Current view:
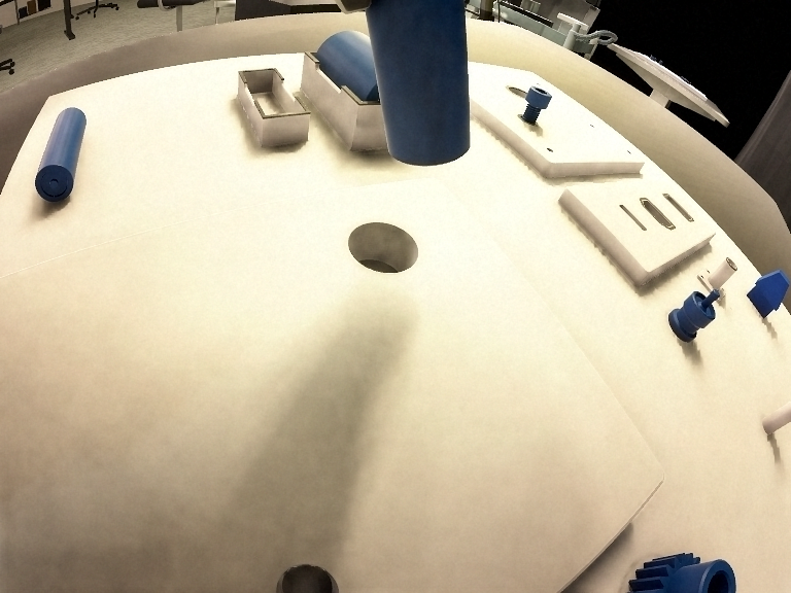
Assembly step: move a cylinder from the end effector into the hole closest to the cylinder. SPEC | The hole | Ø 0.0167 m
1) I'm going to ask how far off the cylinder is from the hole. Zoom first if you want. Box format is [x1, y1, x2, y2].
[280, 0, 650, 370]
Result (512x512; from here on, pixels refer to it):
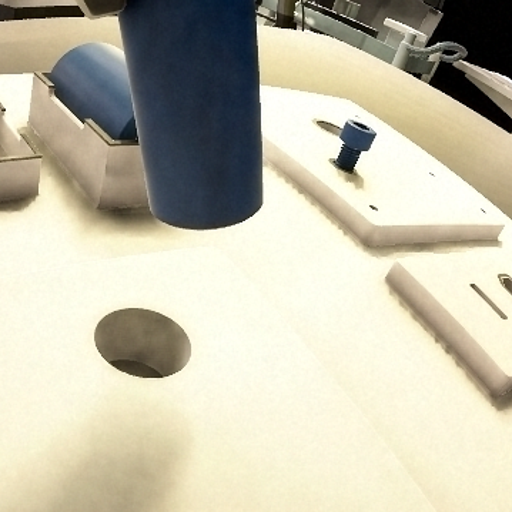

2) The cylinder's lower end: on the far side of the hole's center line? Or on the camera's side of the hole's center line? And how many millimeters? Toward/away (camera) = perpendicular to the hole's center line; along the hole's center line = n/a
Far side, 2.3 mm

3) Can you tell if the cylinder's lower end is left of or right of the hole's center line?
Right

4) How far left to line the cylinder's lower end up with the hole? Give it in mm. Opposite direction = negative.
3.3

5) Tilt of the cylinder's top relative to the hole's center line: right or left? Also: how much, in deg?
Left, 19°

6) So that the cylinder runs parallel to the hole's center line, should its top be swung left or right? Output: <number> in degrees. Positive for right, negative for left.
19

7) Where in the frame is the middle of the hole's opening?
[143, 340]

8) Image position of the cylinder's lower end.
[206, 203]

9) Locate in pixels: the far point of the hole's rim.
[152, 310]

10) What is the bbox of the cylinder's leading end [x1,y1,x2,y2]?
[150, 178, 263, 232]

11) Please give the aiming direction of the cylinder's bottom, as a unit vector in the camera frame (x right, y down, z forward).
[0.13, 0.63, 0.77]

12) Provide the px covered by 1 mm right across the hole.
5.9

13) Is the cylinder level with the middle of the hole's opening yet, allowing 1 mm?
No

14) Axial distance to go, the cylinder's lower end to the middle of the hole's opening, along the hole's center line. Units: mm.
27.0 mm

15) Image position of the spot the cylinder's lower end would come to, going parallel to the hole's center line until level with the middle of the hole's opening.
[164, 337]
